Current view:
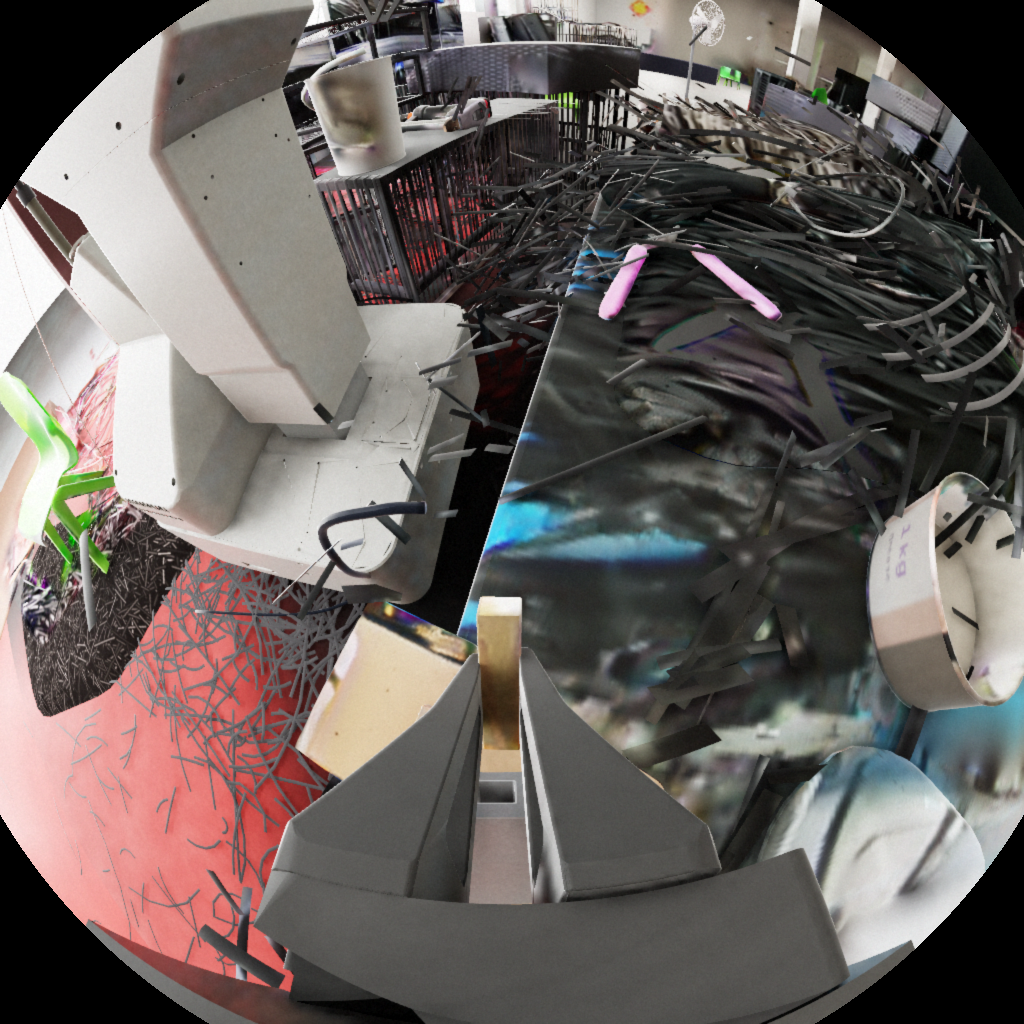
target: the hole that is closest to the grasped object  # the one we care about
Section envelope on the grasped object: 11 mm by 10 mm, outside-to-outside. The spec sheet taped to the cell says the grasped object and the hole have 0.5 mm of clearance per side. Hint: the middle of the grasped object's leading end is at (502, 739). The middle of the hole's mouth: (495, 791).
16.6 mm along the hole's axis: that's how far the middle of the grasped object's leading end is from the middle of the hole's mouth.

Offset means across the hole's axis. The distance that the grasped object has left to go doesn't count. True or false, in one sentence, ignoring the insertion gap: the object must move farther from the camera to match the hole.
False, it must not move farther from the camera.

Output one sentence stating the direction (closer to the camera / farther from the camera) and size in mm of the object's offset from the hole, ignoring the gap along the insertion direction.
The object is 7 mm farther from the camera.

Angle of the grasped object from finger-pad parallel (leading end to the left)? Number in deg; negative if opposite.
0

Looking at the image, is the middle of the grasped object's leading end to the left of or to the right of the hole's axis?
Right

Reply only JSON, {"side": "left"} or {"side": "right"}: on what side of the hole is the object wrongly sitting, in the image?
{"side": "right"}

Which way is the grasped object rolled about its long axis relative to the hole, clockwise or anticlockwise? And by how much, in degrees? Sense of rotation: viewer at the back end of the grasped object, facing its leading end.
Clockwise, 2 deg

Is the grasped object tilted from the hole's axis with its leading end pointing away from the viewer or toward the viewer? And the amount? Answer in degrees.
Away, 12 deg

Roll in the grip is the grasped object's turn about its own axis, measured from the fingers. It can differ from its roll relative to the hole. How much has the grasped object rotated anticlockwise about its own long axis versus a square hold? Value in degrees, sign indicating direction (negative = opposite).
-2
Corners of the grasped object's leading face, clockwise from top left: (485, 728), (520, 728), (519, 750), (483, 749)
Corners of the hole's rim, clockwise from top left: (477, 781), (514, 781), (515, 802), (475, 802)
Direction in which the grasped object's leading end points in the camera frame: [0.00, 0.97, 0.24]
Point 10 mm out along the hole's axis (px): (494, 768)
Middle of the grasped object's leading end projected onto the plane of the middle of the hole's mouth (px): (503, 778)
